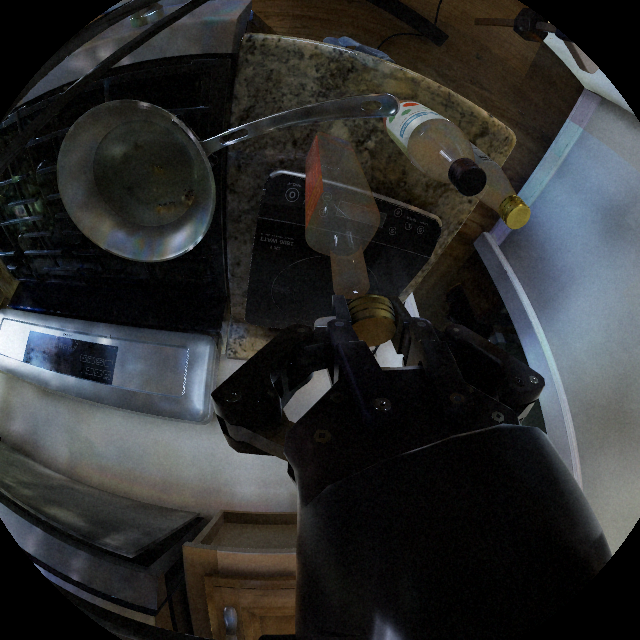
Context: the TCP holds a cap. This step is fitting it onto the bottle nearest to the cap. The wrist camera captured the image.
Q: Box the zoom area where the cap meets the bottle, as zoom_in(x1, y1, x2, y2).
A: zoom_in(300, 260, 400, 360)
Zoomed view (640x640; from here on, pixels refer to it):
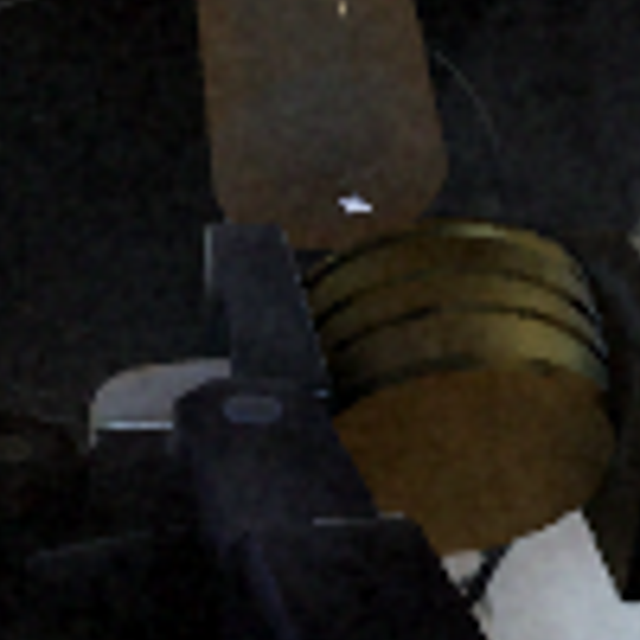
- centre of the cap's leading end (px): [434, 328]
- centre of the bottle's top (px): [330, 177]
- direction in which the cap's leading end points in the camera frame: [-0.01, -0.79, 0.62]
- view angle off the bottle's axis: 51°
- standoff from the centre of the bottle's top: 23 mm
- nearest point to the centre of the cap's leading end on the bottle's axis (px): [356, 356]
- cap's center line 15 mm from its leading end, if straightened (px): [457, 464]
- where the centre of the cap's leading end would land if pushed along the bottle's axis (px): [402, 149]
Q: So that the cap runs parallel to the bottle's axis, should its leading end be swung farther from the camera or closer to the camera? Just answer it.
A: closer
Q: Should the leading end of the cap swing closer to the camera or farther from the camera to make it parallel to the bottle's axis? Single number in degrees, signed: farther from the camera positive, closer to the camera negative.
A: -6
